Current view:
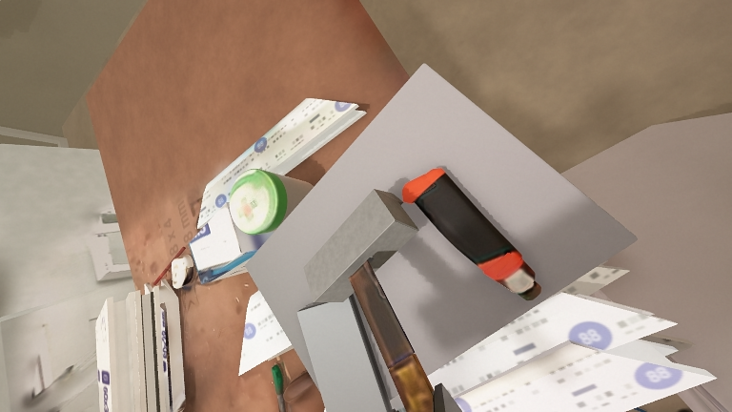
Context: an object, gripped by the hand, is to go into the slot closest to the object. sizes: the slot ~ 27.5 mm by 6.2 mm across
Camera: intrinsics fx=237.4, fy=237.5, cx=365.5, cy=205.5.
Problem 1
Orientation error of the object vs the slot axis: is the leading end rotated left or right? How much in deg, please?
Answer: 1° left

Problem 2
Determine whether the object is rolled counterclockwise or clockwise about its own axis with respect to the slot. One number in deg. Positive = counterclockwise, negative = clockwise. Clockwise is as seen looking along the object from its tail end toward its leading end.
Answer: 5

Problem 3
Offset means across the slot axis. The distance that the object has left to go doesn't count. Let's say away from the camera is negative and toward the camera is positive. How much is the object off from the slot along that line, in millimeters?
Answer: +14.3 mm

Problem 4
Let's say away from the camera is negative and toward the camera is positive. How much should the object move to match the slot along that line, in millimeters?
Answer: -14.3 mm

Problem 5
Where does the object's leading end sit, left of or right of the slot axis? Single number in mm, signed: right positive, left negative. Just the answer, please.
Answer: -2.3

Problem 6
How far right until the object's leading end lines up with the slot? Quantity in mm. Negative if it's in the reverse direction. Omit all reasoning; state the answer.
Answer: 2.3

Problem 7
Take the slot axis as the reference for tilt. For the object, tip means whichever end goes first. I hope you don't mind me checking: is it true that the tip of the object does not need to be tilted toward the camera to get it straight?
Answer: Yes

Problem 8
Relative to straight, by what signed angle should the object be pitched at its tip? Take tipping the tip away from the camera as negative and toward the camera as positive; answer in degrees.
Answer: -6°

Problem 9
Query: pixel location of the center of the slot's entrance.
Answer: (361, 268)

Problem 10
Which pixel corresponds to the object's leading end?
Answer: (358, 269)

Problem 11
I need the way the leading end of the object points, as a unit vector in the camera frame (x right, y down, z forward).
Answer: [-0.42, -0.71, 0.57]

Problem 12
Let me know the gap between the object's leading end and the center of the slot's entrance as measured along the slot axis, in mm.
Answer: 6.9

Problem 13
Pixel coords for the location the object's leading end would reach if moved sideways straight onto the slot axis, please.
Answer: (364, 275)

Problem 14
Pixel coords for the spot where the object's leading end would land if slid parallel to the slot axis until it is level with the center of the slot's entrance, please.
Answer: (354, 261)
